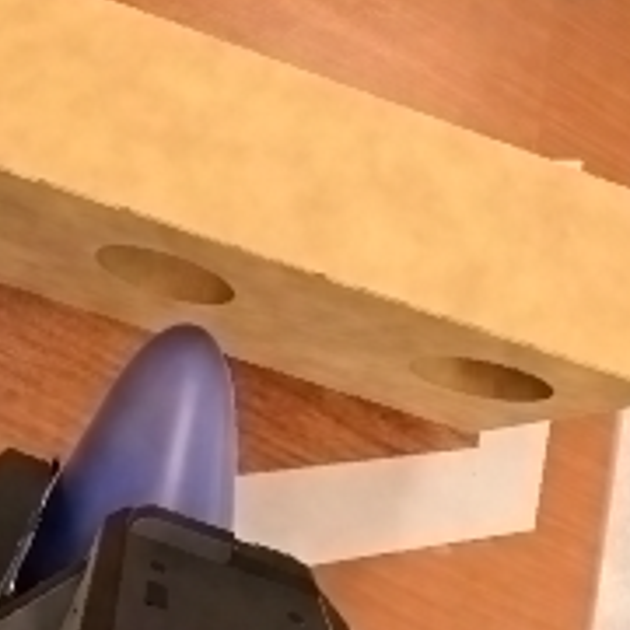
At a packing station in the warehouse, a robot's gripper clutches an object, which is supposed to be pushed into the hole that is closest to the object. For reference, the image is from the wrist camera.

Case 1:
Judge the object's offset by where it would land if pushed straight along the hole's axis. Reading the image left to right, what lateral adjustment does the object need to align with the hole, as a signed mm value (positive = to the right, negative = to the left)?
-9.9 mm
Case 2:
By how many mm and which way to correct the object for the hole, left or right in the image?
9.9 mm left
